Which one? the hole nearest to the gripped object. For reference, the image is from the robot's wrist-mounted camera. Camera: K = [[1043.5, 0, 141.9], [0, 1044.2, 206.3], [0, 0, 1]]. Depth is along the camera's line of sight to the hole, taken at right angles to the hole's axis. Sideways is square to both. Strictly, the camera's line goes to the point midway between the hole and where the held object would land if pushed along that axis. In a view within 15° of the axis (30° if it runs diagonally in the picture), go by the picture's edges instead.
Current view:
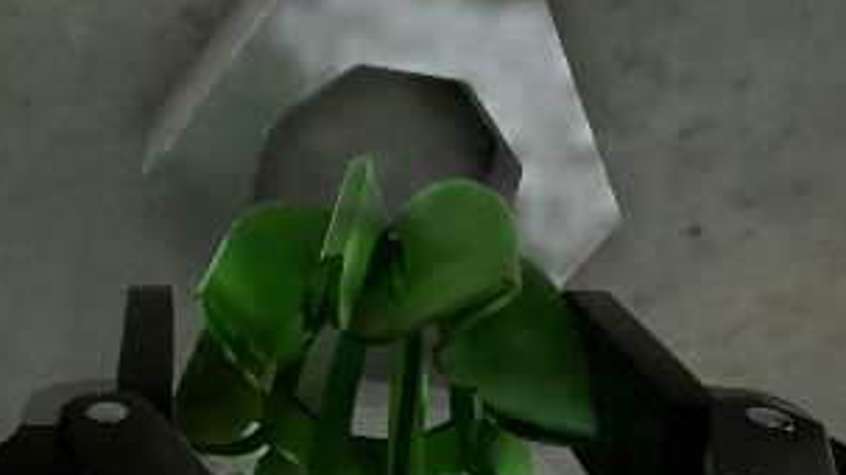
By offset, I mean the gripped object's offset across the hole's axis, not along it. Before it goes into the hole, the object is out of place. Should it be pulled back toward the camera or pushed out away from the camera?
Pulled back

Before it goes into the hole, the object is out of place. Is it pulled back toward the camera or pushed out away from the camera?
Pushed out

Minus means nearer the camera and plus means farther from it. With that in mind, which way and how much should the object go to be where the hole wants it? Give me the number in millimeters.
-2 mm

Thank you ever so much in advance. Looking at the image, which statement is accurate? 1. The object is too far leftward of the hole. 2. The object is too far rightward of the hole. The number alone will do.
1

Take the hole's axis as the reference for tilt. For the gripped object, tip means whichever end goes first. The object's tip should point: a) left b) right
a

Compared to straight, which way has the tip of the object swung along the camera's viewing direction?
Toward the camera
